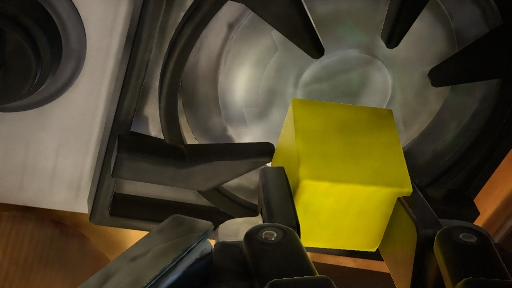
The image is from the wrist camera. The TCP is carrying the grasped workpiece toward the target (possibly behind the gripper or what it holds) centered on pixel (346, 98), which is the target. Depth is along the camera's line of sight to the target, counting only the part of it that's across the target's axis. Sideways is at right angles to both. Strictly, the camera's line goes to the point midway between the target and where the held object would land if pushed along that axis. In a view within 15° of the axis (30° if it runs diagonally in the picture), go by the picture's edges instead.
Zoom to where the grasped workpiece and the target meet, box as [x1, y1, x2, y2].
[190, 30, 440, 280]
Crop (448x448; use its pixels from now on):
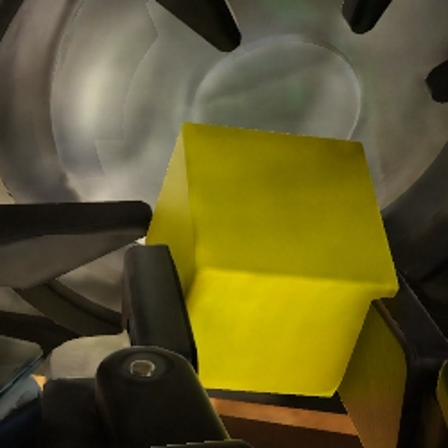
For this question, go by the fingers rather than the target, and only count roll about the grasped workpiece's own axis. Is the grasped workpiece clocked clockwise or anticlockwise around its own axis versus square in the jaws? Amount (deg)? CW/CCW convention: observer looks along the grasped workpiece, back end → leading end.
7° clockwise
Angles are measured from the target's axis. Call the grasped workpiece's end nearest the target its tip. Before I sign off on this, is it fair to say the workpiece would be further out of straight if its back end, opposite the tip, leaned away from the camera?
Yes
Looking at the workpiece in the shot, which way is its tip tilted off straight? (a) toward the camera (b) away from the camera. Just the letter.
a
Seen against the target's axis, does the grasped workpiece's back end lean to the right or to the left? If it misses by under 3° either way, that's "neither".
Left
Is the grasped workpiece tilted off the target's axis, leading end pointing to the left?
No
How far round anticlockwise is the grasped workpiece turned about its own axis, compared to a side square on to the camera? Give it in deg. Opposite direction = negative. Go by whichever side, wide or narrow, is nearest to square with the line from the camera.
-21
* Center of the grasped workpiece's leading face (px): (248, 192)
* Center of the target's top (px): (279, 122)
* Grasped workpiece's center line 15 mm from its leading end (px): (259, 263)
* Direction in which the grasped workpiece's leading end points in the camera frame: [-0.03, -0.75, 0.66]
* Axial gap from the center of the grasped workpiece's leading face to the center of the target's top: 16.0 mm
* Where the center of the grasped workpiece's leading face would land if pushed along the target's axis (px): (225, 136)
